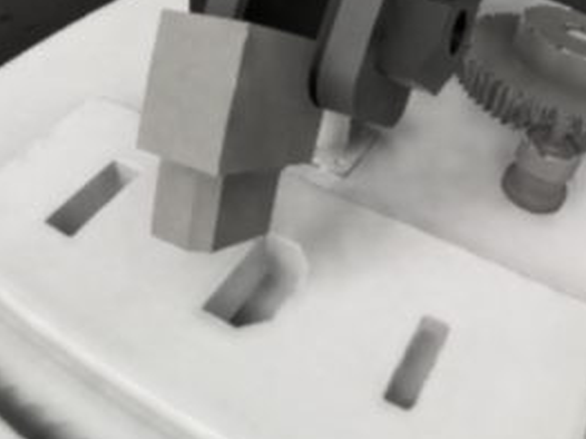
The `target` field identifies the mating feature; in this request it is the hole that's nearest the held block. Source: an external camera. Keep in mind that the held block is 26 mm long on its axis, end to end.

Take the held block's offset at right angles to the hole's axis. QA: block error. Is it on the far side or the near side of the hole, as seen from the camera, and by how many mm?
Near side, 4.9 mm
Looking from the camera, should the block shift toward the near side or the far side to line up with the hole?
Far side
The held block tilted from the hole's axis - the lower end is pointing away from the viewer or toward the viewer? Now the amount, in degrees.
toward, 27.7 degrees
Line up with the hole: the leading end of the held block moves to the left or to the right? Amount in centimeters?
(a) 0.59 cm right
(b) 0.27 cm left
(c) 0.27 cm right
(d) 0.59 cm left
a
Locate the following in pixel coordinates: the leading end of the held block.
(216, 232)
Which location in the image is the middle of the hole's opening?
(261, 280)
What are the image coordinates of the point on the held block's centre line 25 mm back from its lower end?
(256, 34)
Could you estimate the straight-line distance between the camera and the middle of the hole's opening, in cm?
8.9 cm
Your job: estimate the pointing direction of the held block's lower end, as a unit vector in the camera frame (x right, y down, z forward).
[-0.26, 0.92, 0.29]
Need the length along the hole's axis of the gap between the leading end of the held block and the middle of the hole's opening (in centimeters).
1.67 cm
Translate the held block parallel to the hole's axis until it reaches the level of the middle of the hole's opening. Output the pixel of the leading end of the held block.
(226, 309)
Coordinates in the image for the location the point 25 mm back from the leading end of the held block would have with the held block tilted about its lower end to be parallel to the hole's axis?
(203, 58)
